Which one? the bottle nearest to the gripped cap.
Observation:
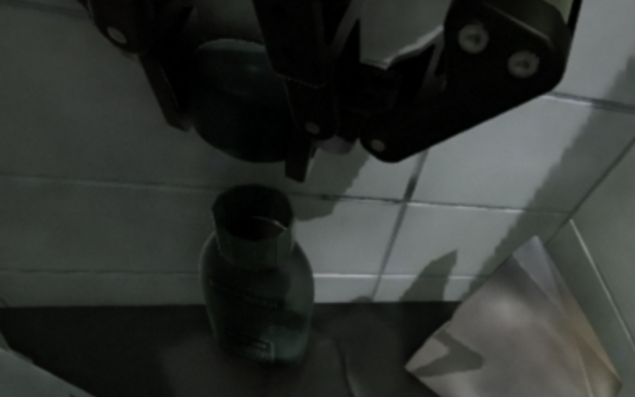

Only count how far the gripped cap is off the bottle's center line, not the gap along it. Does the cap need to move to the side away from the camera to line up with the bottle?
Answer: No
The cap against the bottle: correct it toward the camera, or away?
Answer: toward the camera
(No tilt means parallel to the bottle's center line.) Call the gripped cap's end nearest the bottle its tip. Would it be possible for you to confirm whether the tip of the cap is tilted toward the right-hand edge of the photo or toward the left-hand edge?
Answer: It is tilted toward the left-hand edge.
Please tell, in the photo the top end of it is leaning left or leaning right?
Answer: right
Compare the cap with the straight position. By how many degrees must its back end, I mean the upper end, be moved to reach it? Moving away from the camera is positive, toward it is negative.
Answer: +2°
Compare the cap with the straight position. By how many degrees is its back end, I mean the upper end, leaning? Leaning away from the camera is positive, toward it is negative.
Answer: -2°
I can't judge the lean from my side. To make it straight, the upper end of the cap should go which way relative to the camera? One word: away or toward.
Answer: away
